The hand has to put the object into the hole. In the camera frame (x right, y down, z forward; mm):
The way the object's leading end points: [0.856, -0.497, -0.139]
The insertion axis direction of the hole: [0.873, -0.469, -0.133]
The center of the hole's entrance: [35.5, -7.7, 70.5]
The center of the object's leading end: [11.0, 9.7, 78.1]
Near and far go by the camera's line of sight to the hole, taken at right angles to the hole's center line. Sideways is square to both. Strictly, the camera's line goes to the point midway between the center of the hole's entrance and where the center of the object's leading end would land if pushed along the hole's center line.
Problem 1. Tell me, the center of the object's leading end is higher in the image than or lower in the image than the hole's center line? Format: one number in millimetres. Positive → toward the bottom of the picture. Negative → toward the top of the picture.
3
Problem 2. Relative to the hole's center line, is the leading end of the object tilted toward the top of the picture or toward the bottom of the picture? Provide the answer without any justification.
up
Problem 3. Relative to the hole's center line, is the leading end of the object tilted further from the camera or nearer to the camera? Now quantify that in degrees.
1 degree nearer
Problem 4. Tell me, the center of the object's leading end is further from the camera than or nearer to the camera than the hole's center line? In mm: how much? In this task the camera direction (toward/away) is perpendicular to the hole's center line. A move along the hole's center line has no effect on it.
4 mm further
